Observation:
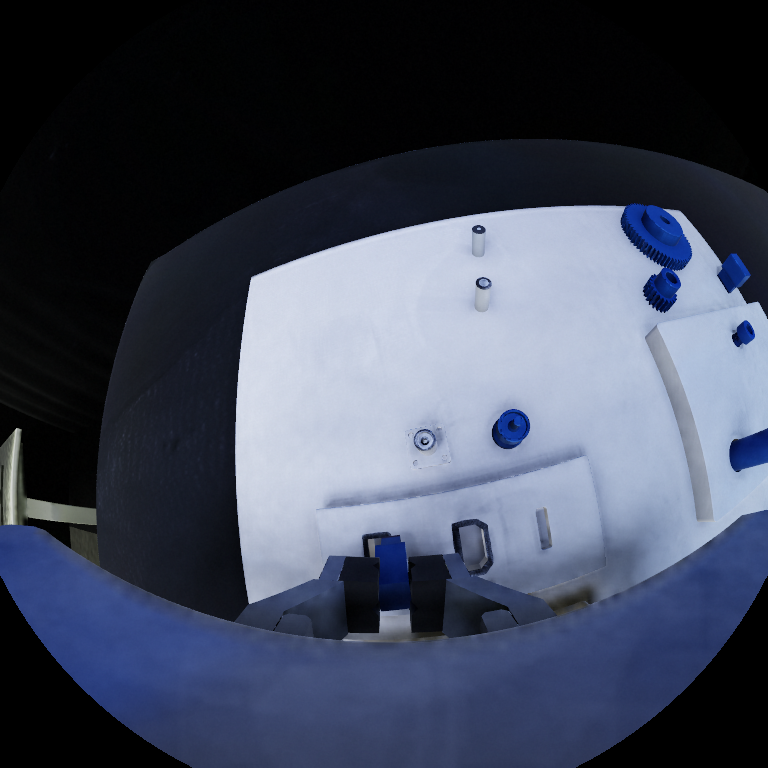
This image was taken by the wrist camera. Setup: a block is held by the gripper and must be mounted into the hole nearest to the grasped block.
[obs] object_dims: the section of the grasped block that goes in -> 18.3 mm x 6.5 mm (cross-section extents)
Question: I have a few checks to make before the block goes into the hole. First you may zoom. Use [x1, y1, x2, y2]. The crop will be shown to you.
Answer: [330, 480, 470, 620]
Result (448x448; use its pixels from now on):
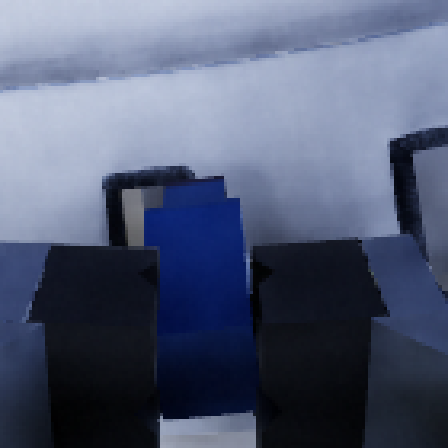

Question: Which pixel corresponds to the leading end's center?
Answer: (205, 250)

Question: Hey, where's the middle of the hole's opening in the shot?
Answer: (158, 259)

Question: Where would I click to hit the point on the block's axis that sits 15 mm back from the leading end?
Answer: (206, 314)

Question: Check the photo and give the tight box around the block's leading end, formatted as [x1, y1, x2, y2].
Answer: [164, 175, 245, 320]

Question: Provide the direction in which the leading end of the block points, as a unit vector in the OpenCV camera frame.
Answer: [0.03, 0.14, 0.99]

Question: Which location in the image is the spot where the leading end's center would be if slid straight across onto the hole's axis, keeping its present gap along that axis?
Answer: (136, 278)

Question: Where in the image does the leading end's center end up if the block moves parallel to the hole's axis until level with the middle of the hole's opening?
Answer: (222, 233)

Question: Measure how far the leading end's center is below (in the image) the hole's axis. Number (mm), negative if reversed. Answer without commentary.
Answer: -3.8

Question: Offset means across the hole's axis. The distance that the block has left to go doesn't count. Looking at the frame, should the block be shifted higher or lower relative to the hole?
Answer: Lower

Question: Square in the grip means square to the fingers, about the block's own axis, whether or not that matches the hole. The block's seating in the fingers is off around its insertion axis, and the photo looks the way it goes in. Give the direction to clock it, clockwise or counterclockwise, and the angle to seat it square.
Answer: clockwise, 7°

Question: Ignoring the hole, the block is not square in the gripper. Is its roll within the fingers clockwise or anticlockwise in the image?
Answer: Anticlockwise

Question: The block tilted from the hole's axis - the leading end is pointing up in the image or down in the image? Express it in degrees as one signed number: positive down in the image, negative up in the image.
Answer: -14

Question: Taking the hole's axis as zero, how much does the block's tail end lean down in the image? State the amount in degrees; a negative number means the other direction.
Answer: +14

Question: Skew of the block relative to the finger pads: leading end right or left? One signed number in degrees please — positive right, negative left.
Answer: +1

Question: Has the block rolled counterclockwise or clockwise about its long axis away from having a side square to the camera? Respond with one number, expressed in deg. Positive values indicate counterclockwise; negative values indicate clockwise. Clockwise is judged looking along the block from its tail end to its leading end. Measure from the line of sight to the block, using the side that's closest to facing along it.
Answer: +7

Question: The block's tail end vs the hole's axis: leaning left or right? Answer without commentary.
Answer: right

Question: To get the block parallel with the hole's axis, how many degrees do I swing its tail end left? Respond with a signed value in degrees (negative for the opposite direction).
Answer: +11

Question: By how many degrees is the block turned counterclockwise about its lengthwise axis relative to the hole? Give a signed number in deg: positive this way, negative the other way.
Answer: -2
